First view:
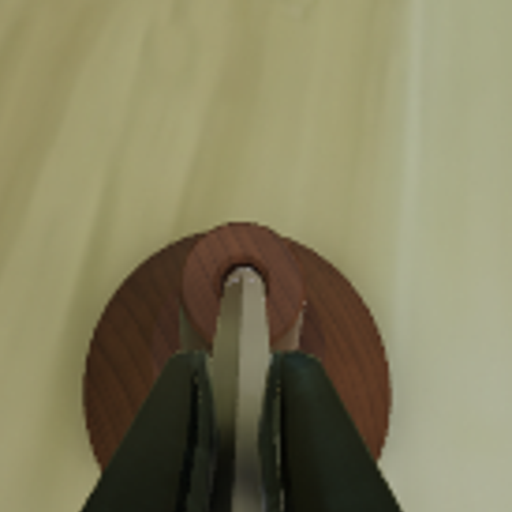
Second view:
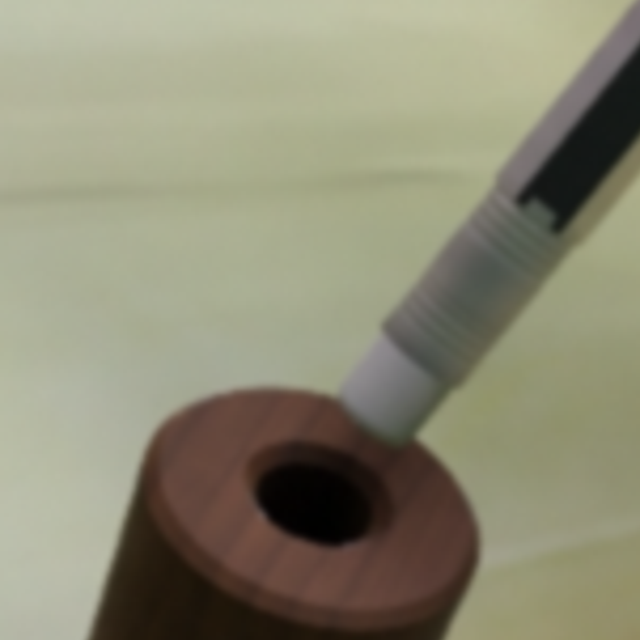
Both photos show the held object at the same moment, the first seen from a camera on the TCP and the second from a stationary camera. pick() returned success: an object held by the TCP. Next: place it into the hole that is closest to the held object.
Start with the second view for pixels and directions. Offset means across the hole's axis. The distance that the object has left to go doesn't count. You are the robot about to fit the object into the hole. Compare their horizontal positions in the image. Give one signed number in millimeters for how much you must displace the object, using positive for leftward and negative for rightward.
+1 mm
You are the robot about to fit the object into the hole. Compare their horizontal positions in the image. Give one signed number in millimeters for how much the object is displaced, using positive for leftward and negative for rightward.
-1 mm
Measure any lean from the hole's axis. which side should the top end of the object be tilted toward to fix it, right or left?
left
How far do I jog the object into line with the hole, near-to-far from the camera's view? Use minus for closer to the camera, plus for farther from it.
-3 mm
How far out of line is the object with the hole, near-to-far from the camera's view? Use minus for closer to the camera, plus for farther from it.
+3 mm
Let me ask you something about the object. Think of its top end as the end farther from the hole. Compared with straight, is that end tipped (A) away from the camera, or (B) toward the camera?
A
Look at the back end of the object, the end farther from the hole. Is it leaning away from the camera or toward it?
Away
